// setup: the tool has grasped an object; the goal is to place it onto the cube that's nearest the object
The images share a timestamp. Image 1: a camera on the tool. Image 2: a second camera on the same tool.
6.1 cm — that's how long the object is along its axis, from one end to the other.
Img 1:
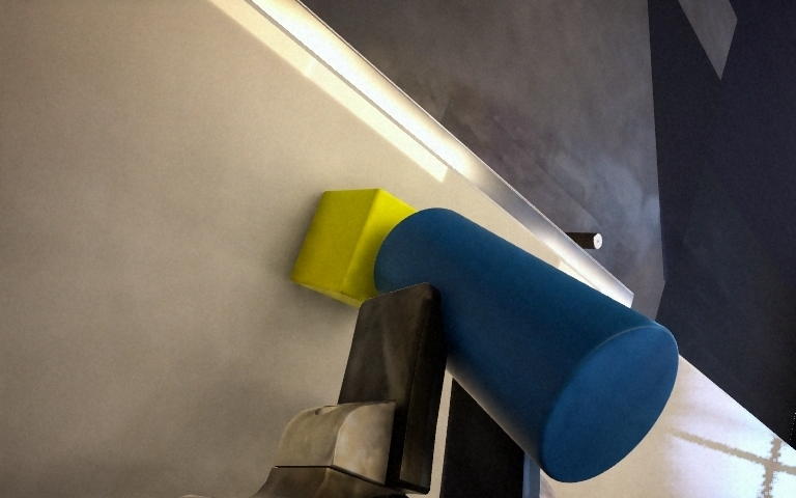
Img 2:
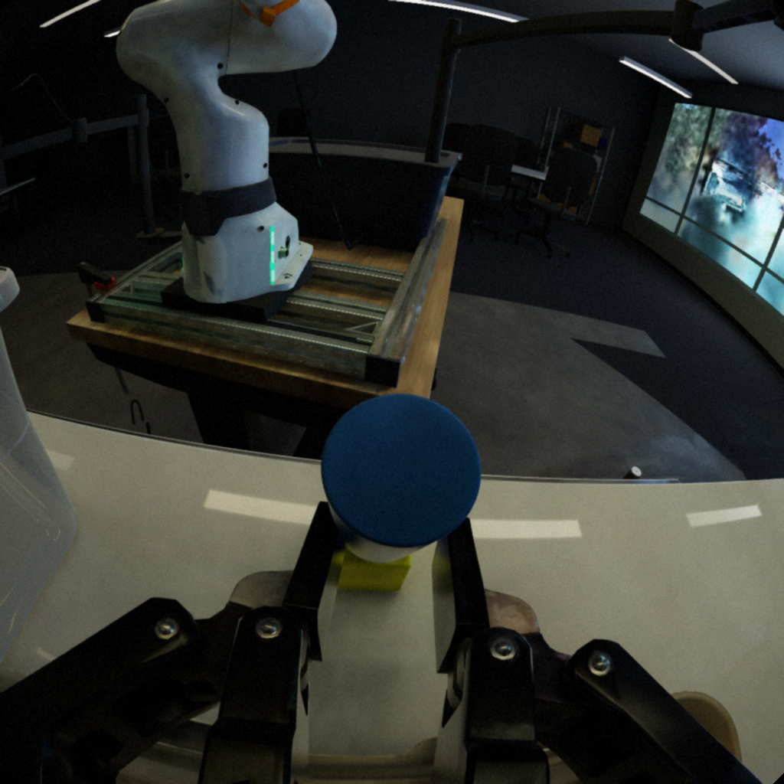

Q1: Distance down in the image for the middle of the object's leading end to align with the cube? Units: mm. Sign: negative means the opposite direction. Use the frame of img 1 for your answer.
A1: 0
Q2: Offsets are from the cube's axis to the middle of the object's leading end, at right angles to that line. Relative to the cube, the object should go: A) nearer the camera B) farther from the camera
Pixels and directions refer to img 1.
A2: A
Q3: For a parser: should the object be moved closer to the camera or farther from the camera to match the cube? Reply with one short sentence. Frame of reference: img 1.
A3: It should be moved closer to the camera.
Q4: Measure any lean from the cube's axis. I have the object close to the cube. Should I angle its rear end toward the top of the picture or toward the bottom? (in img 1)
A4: Top
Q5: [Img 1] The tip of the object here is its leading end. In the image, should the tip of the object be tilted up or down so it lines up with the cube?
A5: down
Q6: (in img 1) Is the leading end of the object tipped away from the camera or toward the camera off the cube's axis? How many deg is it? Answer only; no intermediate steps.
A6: away, 7°
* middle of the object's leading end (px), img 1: [426, 262]
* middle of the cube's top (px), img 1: [401, 259]
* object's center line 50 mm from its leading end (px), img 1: [567, 373]
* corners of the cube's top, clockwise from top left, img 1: [379, 185], [453, 230], [421, 327], [340, 293]
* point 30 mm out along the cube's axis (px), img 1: [489, 269]
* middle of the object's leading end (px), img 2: [381, 518]
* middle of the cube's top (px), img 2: [369, 528]
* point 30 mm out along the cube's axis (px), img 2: [377, 478]
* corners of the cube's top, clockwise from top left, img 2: [330, 492], [407, 495], [412, 566], [325, 563]
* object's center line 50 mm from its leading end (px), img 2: [399, 481]
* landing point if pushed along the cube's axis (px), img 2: [379, 526]
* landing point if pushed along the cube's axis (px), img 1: [411, 261]
